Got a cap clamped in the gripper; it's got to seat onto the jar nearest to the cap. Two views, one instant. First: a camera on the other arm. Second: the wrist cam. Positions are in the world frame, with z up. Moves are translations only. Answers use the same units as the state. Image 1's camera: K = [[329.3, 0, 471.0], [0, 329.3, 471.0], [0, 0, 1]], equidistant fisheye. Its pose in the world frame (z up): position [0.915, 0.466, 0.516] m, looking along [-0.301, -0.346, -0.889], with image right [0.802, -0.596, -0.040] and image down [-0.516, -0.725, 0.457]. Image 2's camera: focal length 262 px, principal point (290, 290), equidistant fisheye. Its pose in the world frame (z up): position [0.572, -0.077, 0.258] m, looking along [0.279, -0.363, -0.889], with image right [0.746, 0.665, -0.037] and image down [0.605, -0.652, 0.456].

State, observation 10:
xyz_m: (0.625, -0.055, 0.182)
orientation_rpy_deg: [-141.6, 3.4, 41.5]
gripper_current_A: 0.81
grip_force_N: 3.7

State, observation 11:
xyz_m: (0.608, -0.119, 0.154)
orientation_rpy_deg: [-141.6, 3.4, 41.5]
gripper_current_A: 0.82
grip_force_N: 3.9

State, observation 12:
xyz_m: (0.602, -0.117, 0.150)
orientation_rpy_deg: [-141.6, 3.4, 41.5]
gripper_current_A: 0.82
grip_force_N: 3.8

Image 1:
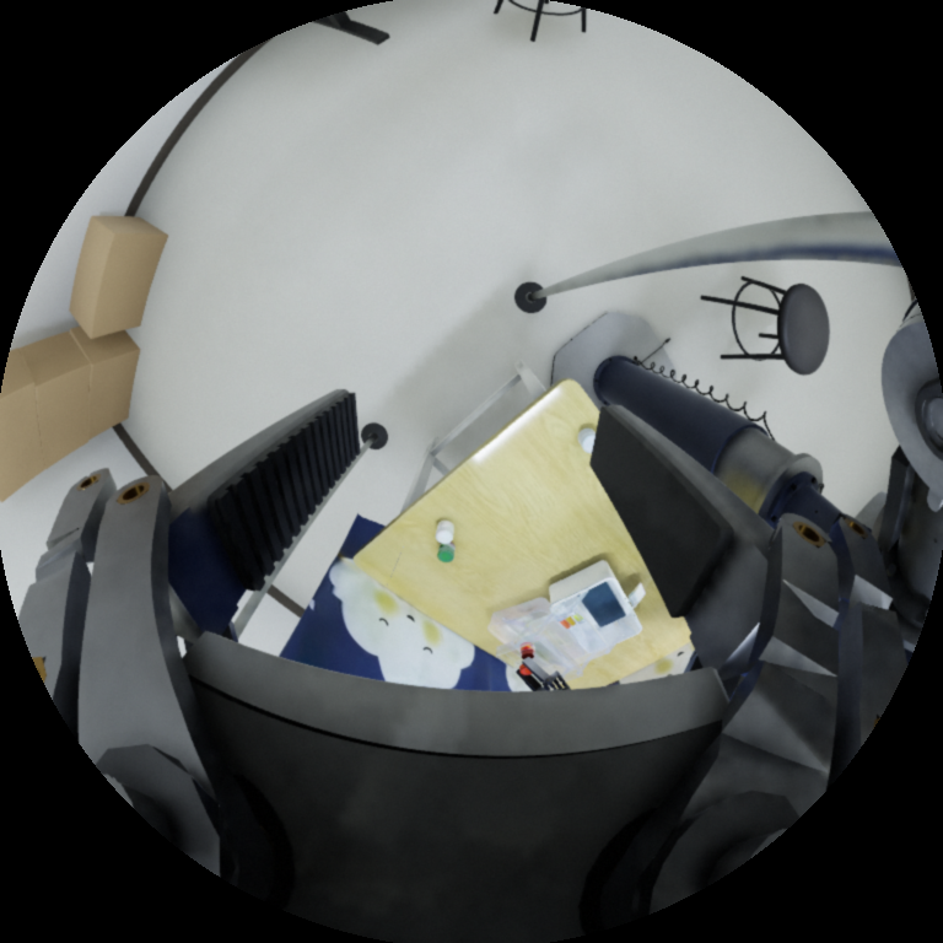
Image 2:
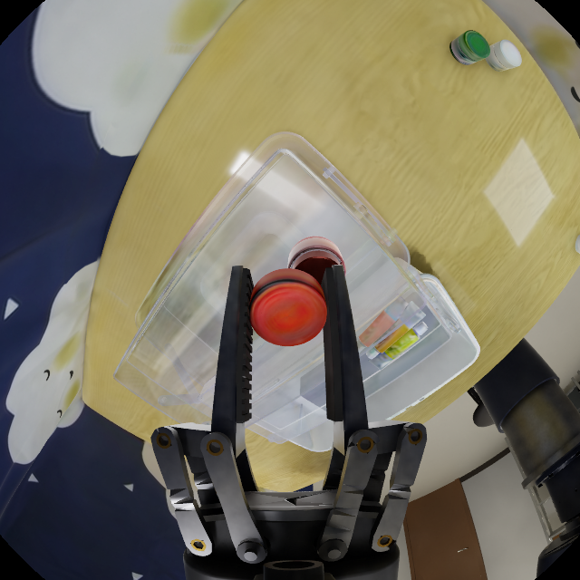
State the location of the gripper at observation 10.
(0.625, -0.055, 0.182)
